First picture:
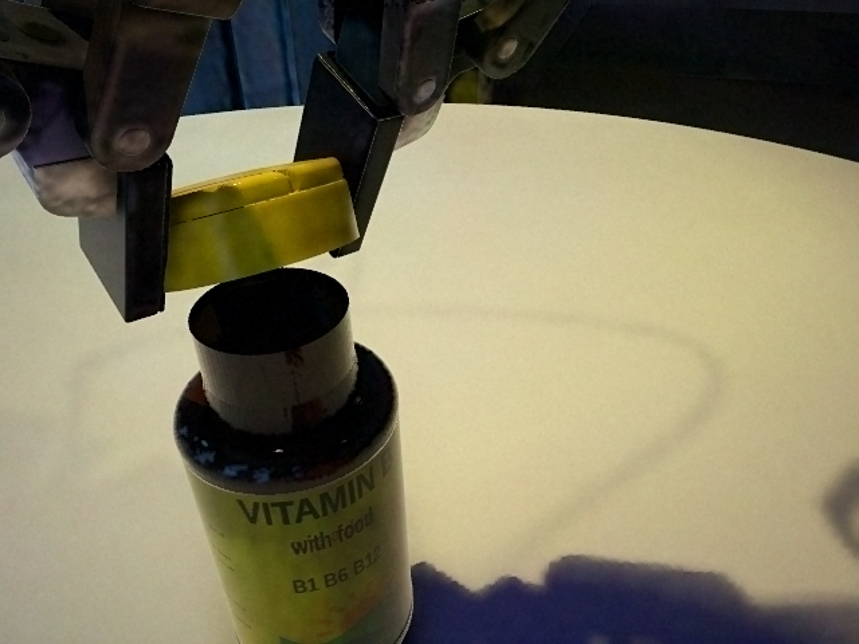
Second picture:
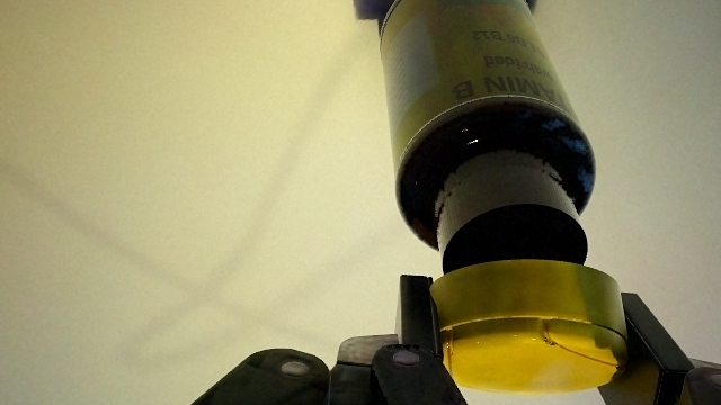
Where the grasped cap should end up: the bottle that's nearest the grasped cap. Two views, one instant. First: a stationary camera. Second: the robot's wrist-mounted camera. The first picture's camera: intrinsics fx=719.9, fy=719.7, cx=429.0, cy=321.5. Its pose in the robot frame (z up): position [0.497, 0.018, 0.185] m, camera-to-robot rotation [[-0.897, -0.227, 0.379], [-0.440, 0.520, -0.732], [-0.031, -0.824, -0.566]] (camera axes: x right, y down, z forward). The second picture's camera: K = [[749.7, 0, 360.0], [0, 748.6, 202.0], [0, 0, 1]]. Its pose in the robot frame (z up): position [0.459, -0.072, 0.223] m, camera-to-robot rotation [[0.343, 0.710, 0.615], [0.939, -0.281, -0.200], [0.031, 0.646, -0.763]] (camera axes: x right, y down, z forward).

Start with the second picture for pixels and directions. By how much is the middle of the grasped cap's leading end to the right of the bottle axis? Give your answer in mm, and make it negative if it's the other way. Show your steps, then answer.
Leading end at (522, 294), bottle at (514, 258)
Gap along the axis ≈ 10.5 mm
Pushed straight on, it lands at (513, 259)
Its miss has a component of 1.7 px left
Scale that way ≈ 4.58 px/mm
Offset = 1.7 / 4.58 = 0.4 mm
Final answer: -0.4
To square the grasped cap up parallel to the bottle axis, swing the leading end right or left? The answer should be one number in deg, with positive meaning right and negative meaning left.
-12
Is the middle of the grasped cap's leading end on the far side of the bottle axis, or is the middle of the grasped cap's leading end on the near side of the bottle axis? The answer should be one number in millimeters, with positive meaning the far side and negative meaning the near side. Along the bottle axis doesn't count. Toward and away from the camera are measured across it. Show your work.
The second picture: leading end at (522, 294), bottle at (514, 258)
The first picture: leading end at (261, 261), bottle at (269, 307)
Let g be the gap along the axis, d the offset away from the second picture's camera, and s the offset to the right in the second picture
s ≈ -0.4 mm
In the second picture it looks 7.7 mm out along the axis: 0.72 g + 0.69 d = 7.7
In the first picture it looks 0.1 mm across the axis (right is positive): -0.72 d - 0.7 s = 0.1
Solving: g = 10.5 mm, d = 0.2 mm
Final answer: +0.2
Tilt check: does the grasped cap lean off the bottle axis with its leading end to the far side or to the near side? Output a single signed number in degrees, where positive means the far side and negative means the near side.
-21
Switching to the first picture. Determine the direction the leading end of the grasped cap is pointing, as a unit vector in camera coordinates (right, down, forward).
[0.24, 0.94, 0.23]
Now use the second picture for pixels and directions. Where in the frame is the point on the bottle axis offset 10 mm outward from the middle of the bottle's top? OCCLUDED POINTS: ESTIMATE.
(523, 291)
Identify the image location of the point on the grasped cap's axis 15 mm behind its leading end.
(525, 364)
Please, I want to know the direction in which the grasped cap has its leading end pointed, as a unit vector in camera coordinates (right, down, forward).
[0.06, -0.89, 0.45]
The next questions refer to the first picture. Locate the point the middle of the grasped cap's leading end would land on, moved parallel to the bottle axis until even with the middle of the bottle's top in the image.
(270, 306)
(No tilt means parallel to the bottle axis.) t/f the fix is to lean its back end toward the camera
true
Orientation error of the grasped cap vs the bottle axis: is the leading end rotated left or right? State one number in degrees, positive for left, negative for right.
-6
